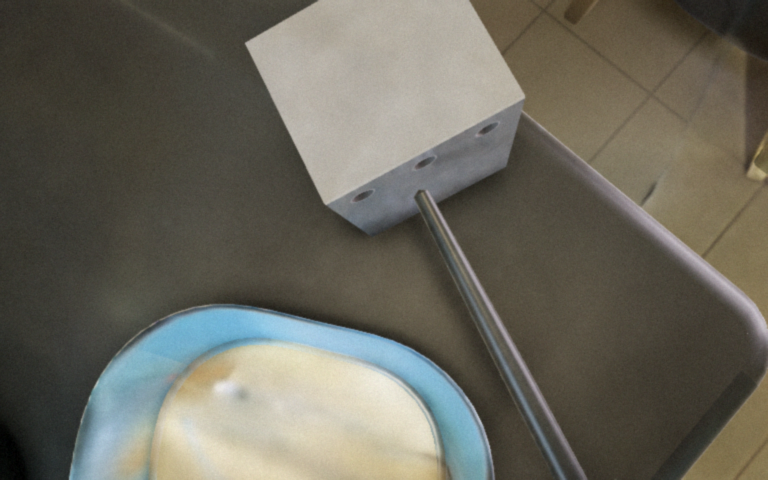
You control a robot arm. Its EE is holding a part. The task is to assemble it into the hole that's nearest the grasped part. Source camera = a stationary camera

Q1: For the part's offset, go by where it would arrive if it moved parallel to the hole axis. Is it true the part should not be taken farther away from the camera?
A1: No
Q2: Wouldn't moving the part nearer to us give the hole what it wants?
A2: No
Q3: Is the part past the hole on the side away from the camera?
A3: No
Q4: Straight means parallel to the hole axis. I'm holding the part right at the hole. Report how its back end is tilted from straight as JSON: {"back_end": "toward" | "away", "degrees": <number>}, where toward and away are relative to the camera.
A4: {"back_end": "away", "degrees": 10.8}
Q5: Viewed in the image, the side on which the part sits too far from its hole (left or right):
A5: Left
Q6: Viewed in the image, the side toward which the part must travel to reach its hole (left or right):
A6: Right
